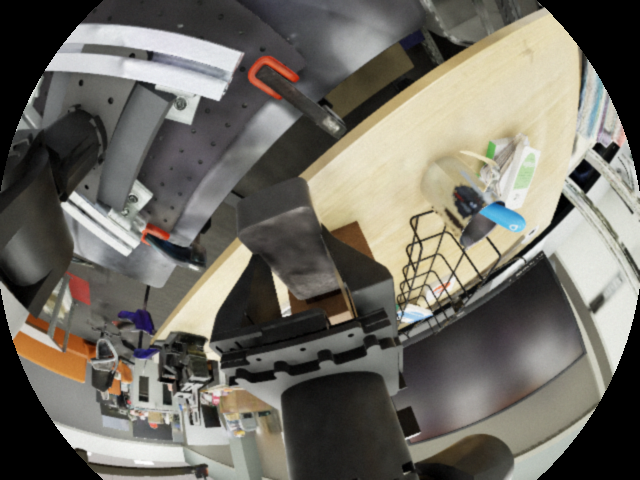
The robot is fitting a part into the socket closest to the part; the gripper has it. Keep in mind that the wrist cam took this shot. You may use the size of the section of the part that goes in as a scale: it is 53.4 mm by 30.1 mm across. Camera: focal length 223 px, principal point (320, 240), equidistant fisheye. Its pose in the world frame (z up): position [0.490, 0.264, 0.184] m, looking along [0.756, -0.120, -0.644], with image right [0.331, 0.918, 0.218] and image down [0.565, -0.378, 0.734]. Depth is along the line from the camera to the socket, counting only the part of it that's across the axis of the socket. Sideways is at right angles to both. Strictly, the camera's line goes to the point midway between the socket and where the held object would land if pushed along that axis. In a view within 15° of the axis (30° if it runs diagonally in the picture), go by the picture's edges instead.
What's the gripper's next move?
Tilt the part's back end 2.6° to the left and 5.4° away from the viewer, pivoting on its leading end. Move the part 4.7 mm to the right and 5.4 mm toward the viewer. Then guide it straight in.
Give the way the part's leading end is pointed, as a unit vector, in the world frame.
[0.99, -0.07, -0.07]
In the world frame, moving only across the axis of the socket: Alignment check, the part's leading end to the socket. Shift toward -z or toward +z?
+z
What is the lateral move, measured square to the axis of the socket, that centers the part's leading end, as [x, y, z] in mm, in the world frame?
[0.0, 6.2, 3.5]
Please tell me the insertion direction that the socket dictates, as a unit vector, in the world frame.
[1.00, 0.00, 0.00]
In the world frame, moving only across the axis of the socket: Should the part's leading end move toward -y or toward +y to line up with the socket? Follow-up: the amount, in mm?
6.2 mm +y
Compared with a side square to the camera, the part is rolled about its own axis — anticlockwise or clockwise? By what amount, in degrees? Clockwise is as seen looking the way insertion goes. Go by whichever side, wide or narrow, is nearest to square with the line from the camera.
15.5° clockwise
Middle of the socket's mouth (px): (327, 284)
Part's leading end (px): (319, 282)
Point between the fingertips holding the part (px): (292, 237)
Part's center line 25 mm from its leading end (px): (313, 272)
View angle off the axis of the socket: 30.3°
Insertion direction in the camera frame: [0.33, 0.56, 0.76]
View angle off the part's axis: 26.7°
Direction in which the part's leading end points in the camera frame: [0.24, 0.54, 0.81]
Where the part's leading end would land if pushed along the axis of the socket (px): (321, 283)
